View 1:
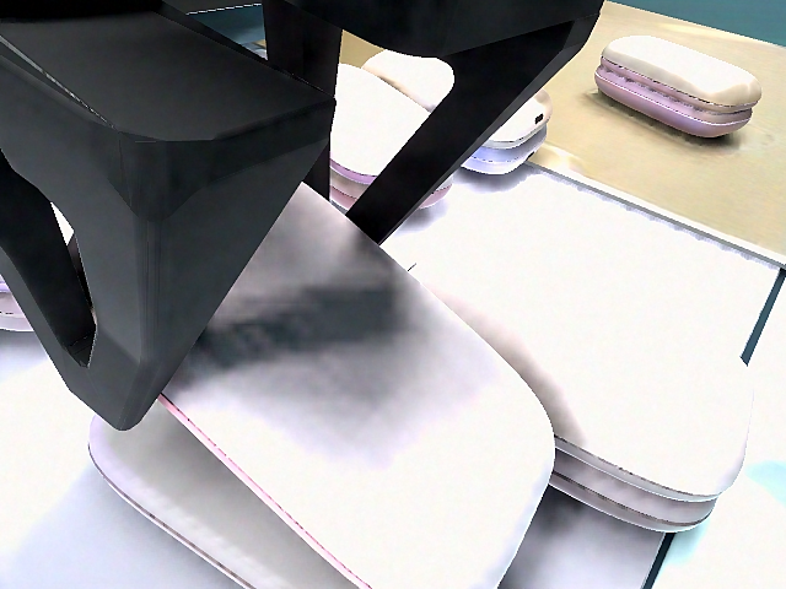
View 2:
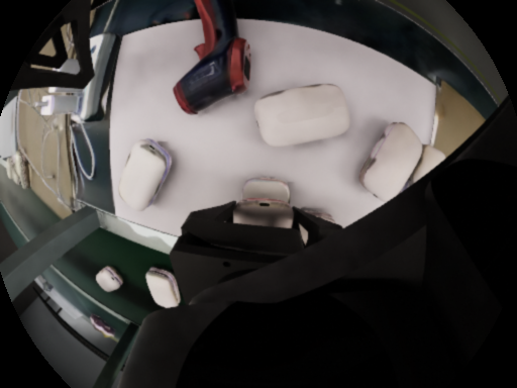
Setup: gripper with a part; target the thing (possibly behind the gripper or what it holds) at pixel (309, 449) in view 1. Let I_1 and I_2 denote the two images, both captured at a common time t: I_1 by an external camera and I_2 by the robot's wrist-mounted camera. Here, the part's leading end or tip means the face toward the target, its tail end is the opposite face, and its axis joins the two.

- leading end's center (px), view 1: x=317, y=372
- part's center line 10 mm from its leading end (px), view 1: x=338, y=344
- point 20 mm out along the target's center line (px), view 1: x=315, y=385
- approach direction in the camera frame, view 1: [-0.14, 0.79, 0.60]
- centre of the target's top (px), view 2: x=264, y=218
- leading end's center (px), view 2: x=262, y=229
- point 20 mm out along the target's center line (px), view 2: x=263, y=227
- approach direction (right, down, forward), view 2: [0.07, -0.33, 0.94]
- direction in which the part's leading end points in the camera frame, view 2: [0.06, -0.66, 0.75]
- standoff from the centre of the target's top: 24.8 mm
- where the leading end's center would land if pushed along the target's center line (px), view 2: x=263, y=219
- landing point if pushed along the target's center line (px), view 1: x=310, y=453
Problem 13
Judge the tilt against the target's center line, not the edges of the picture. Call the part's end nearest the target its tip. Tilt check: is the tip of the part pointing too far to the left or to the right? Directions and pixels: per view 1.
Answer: left
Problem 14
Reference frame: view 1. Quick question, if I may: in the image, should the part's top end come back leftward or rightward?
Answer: It should come back 19° leftward.
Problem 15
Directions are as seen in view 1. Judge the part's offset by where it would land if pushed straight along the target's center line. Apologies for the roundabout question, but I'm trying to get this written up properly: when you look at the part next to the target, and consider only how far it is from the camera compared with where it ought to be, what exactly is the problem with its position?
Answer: It's too close to the camera
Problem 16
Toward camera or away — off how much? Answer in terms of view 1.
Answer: 1.0 mm toward the camera.
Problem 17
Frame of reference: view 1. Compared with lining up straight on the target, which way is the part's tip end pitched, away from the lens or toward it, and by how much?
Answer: Away from the lens, 11°
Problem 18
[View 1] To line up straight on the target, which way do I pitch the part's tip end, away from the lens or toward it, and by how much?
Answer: Toward the lens, 11°
